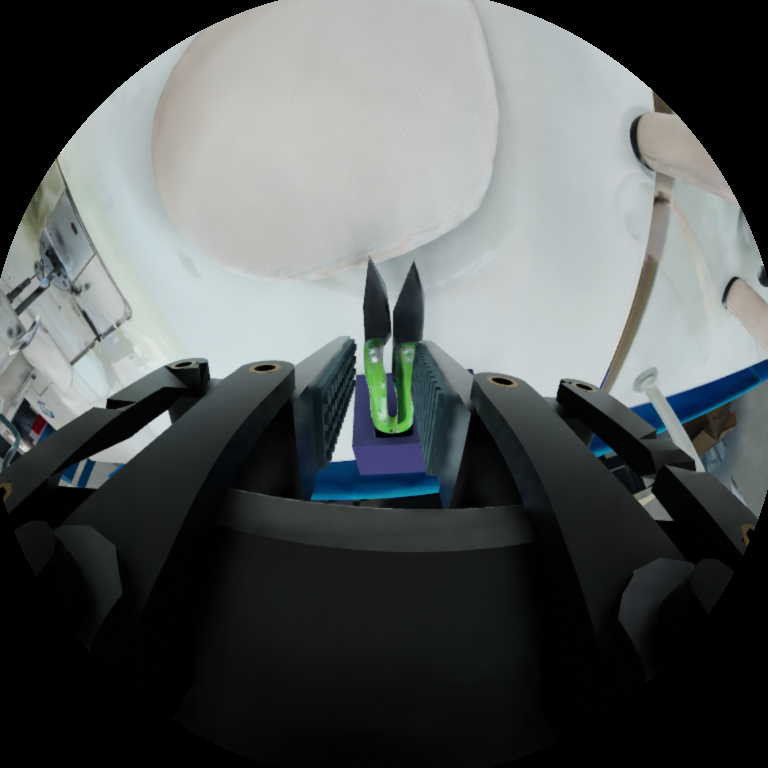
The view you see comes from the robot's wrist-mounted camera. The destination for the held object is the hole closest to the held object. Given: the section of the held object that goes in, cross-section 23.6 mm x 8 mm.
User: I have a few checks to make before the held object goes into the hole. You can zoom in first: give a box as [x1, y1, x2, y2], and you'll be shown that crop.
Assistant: [310, 240, 520, 450]
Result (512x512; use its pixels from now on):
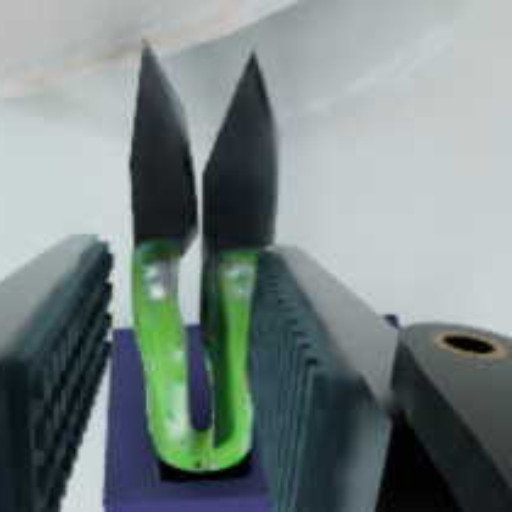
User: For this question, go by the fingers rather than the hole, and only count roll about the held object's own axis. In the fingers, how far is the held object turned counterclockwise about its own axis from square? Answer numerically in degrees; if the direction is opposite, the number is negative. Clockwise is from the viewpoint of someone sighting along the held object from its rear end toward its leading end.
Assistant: 2
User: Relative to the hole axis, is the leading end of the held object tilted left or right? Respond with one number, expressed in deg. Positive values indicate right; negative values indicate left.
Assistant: 0
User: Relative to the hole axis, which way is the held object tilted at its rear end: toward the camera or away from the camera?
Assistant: toward
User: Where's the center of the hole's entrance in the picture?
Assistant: x=204, y=466
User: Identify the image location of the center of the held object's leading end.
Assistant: x=204, y=459
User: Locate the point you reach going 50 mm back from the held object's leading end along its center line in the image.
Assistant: x=198, y=323
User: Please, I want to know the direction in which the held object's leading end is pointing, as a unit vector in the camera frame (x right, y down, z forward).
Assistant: [0.05, 0.63, 0.78]
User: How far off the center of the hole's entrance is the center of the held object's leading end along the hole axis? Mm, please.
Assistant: 3.4 mm
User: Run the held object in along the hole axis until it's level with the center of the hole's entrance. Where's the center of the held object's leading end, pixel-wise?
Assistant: x=204, y=466
